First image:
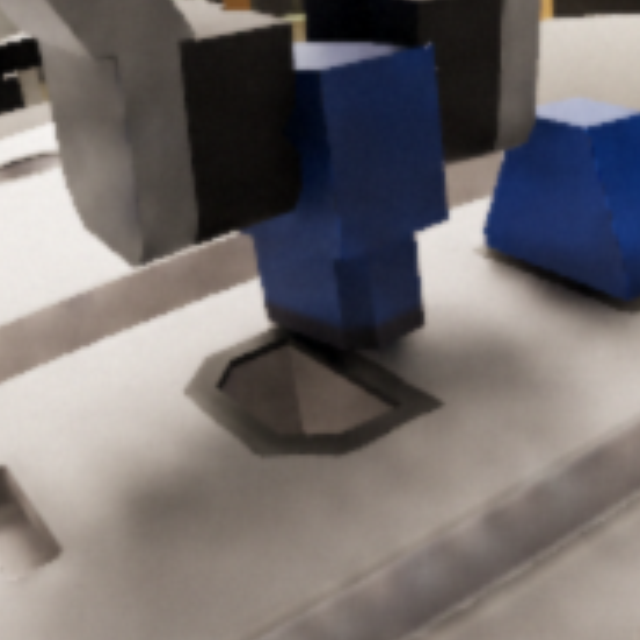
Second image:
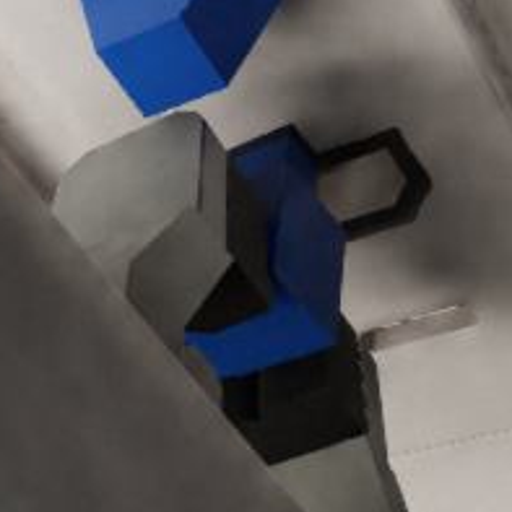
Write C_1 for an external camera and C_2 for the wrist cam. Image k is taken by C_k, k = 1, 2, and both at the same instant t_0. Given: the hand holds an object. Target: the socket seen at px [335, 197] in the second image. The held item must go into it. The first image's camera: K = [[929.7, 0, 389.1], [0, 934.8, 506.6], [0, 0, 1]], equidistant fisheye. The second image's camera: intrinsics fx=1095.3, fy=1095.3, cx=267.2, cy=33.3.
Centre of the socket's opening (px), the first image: [293, 386]
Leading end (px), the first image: [337, 319]
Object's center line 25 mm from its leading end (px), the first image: [301, 64]
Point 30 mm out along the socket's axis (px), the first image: [238, 45]
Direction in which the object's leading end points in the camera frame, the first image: [0.11, 0.81, 0.57]
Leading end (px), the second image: [254, 168]
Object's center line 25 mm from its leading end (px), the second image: [223, 330]
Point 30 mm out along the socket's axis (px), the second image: [327, 399]
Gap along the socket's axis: 0.9 mm
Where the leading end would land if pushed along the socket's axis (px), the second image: [254, 163]
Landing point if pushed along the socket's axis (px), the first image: [338, 328]
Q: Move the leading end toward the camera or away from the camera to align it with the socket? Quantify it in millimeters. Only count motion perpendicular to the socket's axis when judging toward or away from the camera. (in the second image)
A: Away, 4.6 mm
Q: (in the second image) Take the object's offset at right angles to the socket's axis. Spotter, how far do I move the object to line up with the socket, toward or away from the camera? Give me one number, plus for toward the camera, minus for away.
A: -4.6 mm
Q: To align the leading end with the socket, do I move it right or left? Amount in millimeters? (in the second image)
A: Right, 10.5 mm
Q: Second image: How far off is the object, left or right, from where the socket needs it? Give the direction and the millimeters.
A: 10.5 mm left
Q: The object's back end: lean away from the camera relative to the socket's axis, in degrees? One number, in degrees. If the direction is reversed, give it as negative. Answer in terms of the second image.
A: +0.5
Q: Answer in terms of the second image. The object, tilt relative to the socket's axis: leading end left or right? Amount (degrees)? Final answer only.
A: Right, 2.2°
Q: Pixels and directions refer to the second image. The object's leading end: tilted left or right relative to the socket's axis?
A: Right
